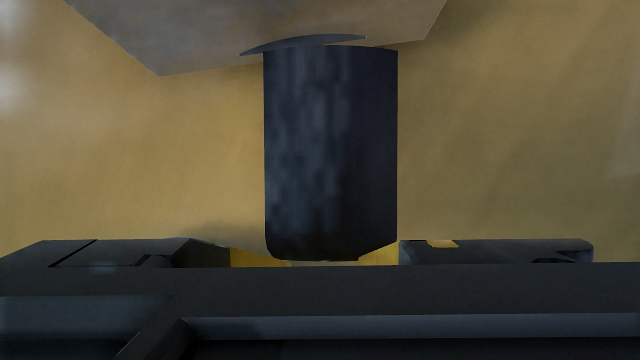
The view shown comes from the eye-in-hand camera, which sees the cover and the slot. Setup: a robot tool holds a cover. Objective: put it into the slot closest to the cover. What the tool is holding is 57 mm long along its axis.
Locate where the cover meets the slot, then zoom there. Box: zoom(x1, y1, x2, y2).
zoom(140, 10, 490, 360)
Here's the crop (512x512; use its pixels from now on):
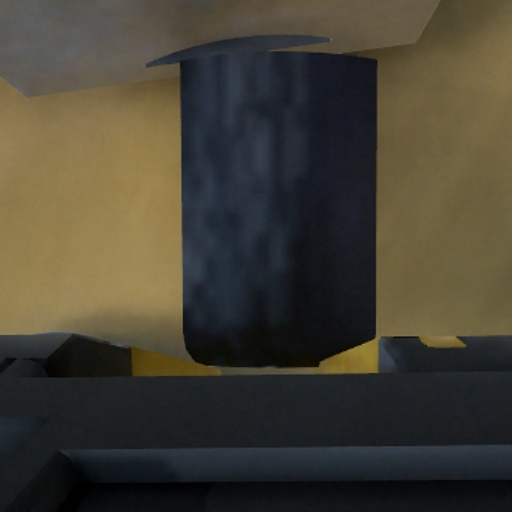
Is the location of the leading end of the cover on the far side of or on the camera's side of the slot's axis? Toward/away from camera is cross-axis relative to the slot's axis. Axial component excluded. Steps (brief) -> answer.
Leading end at (278, 56), slot at (237, 46)
Gap along the axis ≈ 5.6 mm
Pushed straight in, it lands at (274, 27)
Its miss has a component of 13.2 px towards the camera
Scale that way ≈ 2.55 px/mm
Offset = 13.2 / 2.55 = 5.2 mm
Answer: Camera's side
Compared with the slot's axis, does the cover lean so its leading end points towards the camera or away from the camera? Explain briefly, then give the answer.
If it were straight, the cover would be seen about 66° from end-on
It's seen about 73° from end-on
Its tail end leans 73 - 66 = 7° away from the camera, so its leading end points towards the camera
Answer: Towards
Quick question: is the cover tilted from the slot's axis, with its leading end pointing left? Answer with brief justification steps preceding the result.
Leading end at (278, 56)
50 mm back along its center line: (278, 330)
If it were straight, that would be at (319, 332)
The difference has a component of 39.9 px left
At about 5.58 px/mm, that's 39.9 / 5.58 = 7.2 mm
Its tail end leans asin(7.2 / 50) = 8° that way, so its leading end points right
Answer: No
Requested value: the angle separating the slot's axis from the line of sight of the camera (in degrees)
64 degrees
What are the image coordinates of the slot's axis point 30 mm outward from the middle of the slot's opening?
(258, 199)
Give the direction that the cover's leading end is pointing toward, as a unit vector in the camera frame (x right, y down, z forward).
[0.00, -1.00, -0.05]
